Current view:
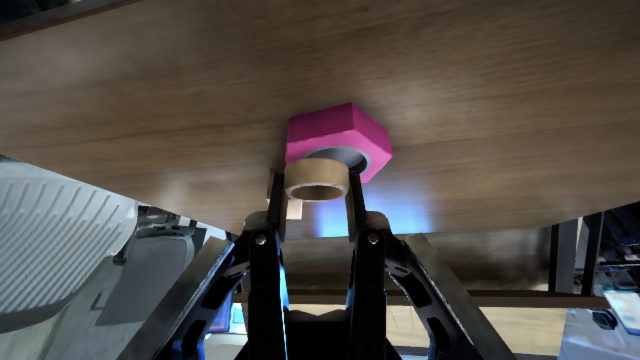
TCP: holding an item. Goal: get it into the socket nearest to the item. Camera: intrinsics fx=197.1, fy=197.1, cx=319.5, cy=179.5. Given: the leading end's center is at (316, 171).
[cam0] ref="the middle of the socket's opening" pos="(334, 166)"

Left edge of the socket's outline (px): (302, 167)
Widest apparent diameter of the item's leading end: 64 px
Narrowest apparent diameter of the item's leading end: 25 px
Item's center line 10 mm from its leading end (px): (316, 186)
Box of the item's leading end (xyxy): [284, 157, 348, 182]
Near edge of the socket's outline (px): (335, 148)
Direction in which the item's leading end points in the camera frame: [-0.02, -0.94, 0.35]
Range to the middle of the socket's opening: 13.3 cm

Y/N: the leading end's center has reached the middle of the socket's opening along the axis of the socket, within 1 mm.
No
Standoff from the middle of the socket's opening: 5.6 mm
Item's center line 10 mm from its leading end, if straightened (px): (316, 185)
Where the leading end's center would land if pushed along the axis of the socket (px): (316, 164)

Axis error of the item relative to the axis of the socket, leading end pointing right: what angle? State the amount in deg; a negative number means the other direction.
0

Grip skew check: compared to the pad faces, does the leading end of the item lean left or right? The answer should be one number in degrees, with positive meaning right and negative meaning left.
0

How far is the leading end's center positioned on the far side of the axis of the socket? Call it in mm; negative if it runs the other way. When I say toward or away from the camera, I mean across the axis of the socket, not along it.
-4.1

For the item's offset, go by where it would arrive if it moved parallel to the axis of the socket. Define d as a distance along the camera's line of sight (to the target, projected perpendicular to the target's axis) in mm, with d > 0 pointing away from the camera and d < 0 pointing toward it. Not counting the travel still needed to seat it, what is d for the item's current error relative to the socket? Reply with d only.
-4.1

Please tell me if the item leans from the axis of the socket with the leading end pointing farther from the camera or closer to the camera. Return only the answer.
Closer

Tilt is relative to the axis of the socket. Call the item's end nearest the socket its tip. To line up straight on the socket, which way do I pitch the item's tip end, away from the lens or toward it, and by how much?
Away from the lens, 6°
